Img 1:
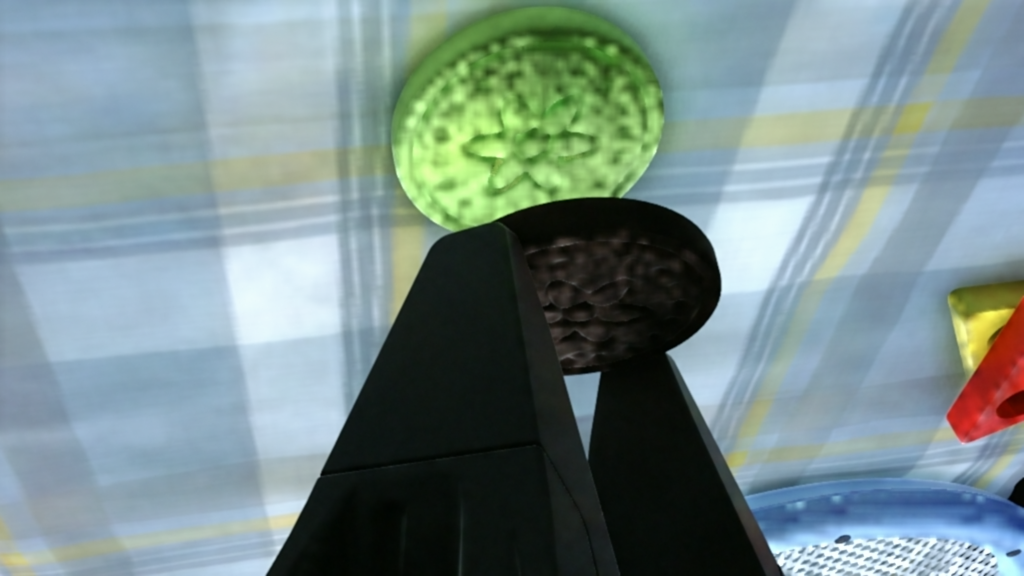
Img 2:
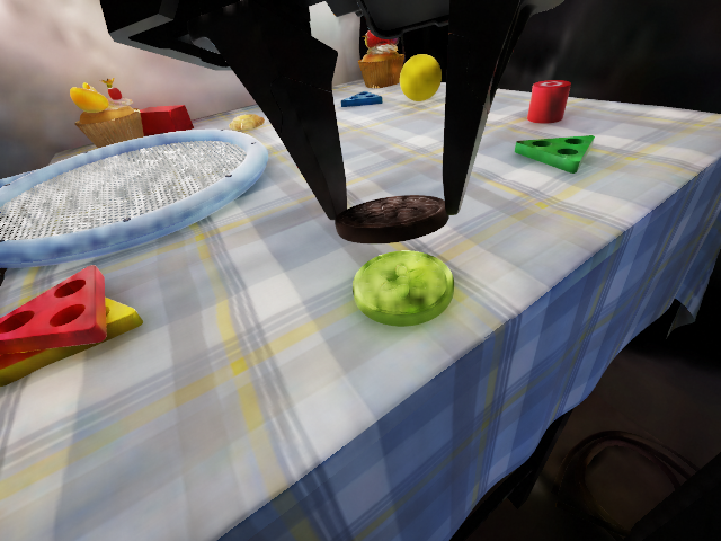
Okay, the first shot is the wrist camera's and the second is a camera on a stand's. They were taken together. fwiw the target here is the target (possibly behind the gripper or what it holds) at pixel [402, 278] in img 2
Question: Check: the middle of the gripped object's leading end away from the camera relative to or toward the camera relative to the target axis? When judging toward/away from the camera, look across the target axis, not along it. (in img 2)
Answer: away
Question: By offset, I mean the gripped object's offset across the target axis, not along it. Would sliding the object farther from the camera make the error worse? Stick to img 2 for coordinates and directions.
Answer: Yes
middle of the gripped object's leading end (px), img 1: (576, 278)
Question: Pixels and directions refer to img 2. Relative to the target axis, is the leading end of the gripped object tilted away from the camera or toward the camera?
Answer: toward
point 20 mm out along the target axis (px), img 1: (561, 233)
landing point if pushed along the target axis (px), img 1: (538, 163)
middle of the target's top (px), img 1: (532, 146)
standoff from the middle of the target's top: 2.58 cm
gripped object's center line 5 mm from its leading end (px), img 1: (581, 308)
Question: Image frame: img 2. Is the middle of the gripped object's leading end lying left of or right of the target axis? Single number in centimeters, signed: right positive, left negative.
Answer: -0.31
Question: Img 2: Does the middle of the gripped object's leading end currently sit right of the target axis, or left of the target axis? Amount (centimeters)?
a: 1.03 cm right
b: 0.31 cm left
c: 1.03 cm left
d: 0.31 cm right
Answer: b
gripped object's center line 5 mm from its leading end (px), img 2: (389, 212)
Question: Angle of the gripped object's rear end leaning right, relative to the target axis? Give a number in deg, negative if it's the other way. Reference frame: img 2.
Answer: -4.3
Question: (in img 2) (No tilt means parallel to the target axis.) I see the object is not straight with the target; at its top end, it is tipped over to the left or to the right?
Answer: It is tipped to the left.
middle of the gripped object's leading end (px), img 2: (391, 225)
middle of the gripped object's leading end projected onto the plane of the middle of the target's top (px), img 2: (394, 276)
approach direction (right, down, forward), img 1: [-0.20, -0.73, 0.66]
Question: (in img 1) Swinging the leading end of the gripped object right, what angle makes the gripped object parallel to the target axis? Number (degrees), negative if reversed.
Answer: -7.2
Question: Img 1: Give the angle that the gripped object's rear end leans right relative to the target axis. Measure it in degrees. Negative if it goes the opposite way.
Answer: -7.2
